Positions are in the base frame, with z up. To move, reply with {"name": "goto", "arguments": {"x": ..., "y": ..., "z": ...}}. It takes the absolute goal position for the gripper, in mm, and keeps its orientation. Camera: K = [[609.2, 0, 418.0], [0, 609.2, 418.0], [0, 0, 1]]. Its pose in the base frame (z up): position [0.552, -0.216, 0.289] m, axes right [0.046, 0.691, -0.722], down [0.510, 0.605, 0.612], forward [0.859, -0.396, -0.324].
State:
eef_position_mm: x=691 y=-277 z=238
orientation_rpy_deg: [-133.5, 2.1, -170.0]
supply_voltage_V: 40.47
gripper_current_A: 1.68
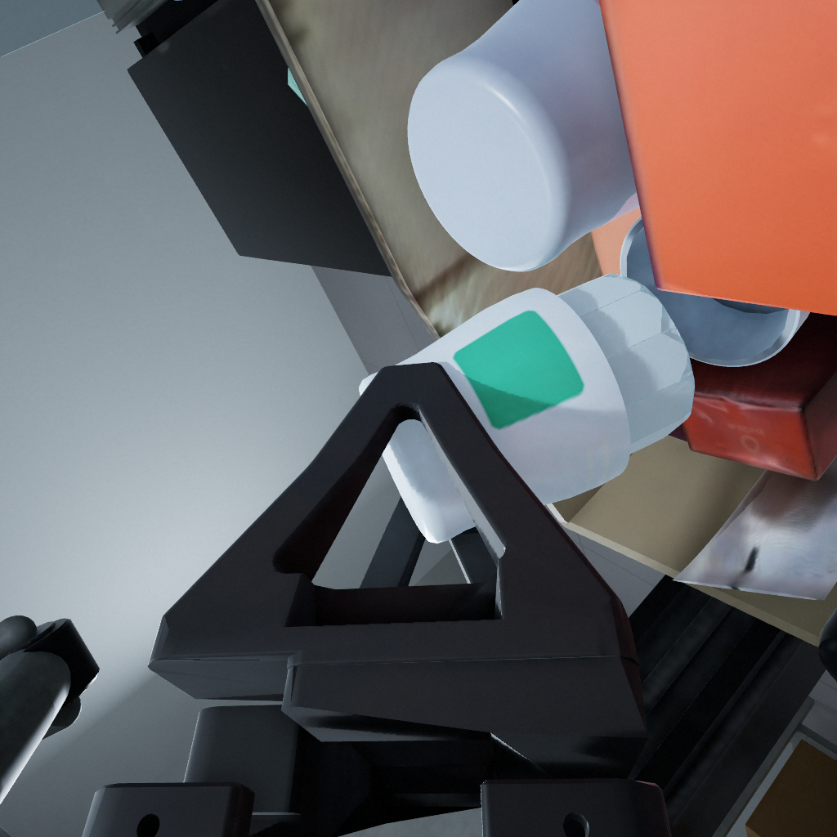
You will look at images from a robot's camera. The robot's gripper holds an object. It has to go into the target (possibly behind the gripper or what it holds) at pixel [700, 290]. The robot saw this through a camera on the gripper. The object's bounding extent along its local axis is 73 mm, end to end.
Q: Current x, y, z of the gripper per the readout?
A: x=691 y=-277 z=238
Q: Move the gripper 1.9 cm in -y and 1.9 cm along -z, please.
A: {"name": "goto", "arguments": {"x": 691, "y": -296, "z": 219}}
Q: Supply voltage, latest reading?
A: 40.47 V
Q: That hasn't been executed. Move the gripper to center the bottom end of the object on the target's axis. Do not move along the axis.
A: {"name": "goto", "arguments": {"x": 688, "y": -277, "z": 238}}
